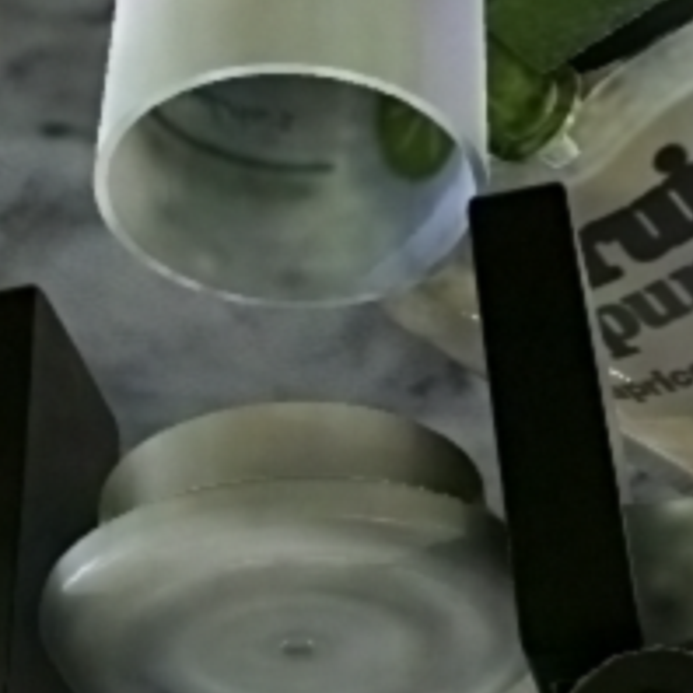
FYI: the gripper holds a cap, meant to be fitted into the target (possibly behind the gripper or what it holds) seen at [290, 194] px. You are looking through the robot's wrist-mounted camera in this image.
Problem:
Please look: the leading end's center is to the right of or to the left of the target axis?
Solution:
right
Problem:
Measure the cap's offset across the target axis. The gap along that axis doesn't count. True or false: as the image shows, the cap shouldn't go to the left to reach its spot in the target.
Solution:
False
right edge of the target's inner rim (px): [476, 203]
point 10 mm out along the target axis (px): [285, 303]
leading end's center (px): [292, 508]
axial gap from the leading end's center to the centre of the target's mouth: 22.9 mm
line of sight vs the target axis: 52°
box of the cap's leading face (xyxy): [100, 401, 484, 600]
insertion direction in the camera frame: [0.05, -0.78, 0.62]
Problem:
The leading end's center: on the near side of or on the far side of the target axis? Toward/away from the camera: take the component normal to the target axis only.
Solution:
far side
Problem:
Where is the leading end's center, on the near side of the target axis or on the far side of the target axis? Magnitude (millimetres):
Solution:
far side, 6.9 mm
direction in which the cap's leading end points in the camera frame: [-0.02, -0.77, 0.63]
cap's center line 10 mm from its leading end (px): [297, 636]
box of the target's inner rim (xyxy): [105, 73, 474, 300]
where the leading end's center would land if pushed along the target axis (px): [303, 249]
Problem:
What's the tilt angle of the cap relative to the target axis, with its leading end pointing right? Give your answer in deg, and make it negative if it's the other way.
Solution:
-4
